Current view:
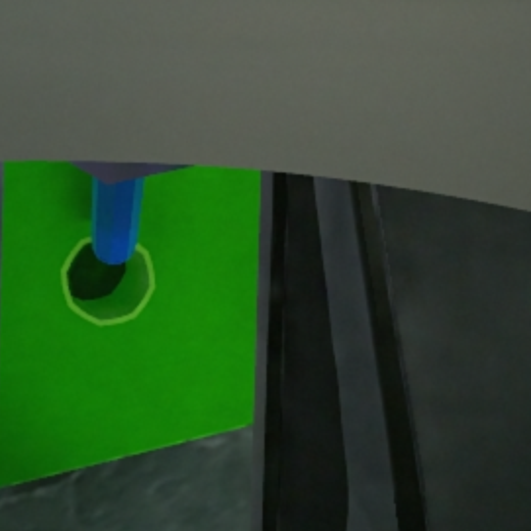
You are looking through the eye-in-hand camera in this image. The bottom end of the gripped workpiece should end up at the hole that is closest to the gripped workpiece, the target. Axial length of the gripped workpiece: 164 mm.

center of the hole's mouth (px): x=108, y=278
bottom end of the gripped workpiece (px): x=113, y=249
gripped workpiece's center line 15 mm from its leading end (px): x=116, y=206
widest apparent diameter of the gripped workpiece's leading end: 40 px
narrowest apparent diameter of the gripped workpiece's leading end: 37 px
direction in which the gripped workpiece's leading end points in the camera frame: [-0.13, 0.33, 0.94]
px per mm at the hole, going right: 8.5
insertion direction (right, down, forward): [-0.23, -0.05, 0.97]

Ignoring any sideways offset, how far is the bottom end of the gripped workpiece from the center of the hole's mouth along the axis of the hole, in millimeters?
Unclear from nearly end-on: roughly 0 to 11 mm. A side view would settle it.
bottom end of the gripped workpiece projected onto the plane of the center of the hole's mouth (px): x=108, y=246
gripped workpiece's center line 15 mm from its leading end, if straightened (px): x=130, y=259

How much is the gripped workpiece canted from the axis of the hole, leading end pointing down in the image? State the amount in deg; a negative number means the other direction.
22.0

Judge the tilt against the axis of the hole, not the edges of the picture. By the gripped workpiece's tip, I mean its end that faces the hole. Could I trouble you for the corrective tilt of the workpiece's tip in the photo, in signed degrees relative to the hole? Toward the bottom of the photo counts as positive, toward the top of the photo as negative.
-22.0°

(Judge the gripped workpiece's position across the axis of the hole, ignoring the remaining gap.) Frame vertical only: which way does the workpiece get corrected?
Toward the bottom

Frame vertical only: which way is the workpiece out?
Toward the top

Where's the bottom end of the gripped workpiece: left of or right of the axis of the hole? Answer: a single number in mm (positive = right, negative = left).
0.1

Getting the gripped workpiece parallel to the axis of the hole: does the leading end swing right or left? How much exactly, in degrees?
5.1° left

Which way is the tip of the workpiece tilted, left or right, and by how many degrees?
Right, 5.1 degrees
